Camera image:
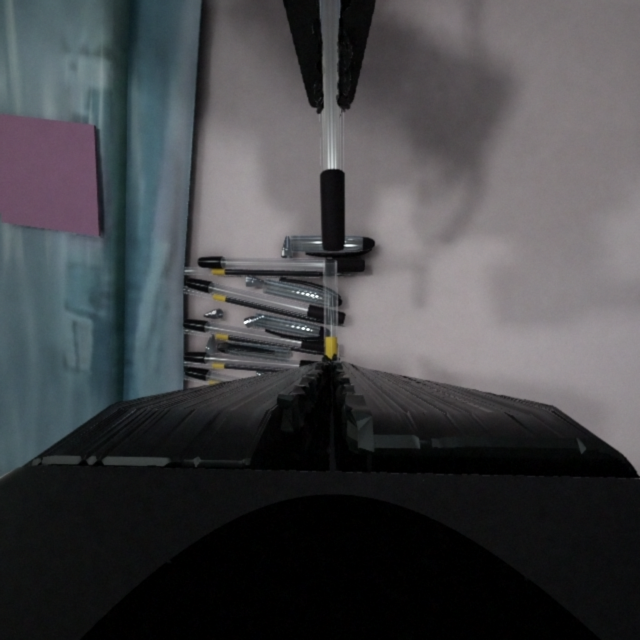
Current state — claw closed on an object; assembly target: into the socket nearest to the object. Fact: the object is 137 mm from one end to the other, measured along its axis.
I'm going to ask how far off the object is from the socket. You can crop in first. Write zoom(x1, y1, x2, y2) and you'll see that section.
zoom(280, 240, 380, 340)
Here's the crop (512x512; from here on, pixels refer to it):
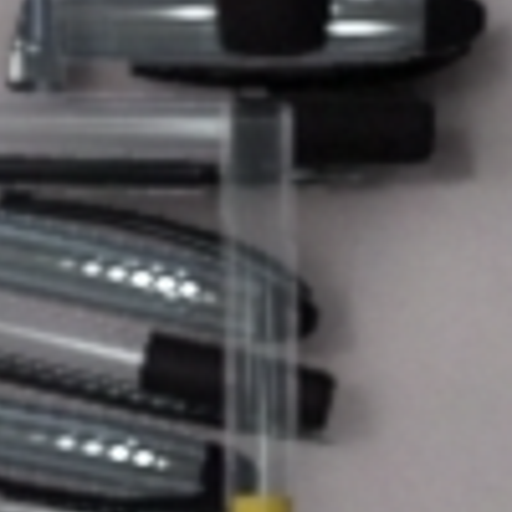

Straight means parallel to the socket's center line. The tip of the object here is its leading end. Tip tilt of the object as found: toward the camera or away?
As found, the tip is tilted 18° away from the camera.

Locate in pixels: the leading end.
(256, 111)

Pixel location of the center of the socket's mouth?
(273, 52)

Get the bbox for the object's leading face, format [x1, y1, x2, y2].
[221, 99, 291, 121]

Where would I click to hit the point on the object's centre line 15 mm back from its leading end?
(259, 295)

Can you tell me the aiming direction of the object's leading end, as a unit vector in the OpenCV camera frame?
[-0.01, -1.00, 0.07]

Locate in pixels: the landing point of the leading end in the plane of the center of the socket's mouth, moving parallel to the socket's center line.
(254, 53)
